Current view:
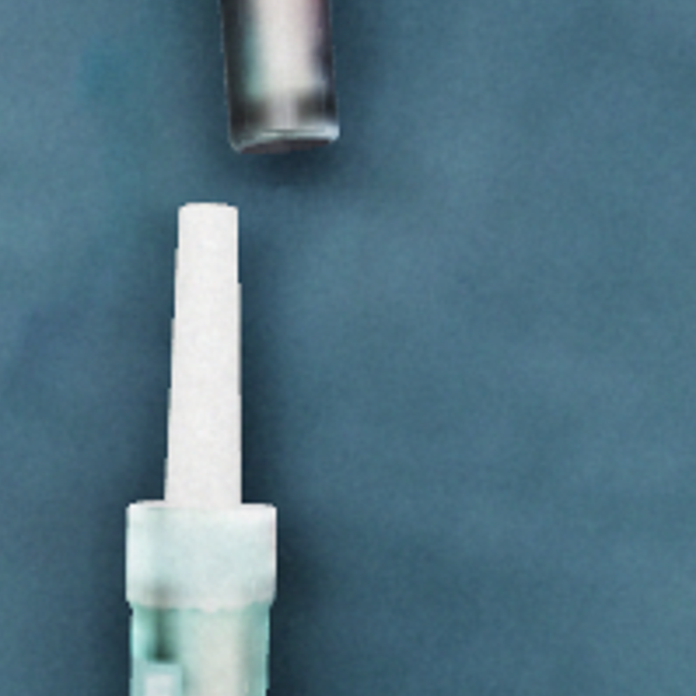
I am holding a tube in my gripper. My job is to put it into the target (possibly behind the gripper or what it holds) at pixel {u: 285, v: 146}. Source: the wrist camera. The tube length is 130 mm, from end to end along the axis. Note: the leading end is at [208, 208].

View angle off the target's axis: 83.1 degrees
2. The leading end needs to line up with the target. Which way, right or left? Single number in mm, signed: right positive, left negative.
8
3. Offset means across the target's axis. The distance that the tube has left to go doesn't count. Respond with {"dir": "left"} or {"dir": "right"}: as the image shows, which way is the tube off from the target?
{"dir": "left"}
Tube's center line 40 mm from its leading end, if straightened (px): [240, 586]
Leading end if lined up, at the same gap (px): [288, 199]
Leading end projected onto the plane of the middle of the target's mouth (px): [204, 156]
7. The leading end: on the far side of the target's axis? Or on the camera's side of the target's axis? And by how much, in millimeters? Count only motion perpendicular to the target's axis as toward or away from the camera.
Can't tell exactly from this view: probably between 3 mm to the camera's side and 9 mm to the far side. A closer look or another angle would help.
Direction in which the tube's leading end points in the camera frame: [0.02, -0.99, -0.14]
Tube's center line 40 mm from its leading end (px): [200, 591]
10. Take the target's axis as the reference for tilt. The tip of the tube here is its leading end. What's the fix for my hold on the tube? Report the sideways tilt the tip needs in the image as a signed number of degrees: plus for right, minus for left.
-6.1°
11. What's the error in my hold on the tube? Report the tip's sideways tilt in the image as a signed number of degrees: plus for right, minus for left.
6.1°
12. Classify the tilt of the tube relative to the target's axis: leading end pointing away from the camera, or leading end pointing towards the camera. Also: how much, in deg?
Away, 3.8 degrees
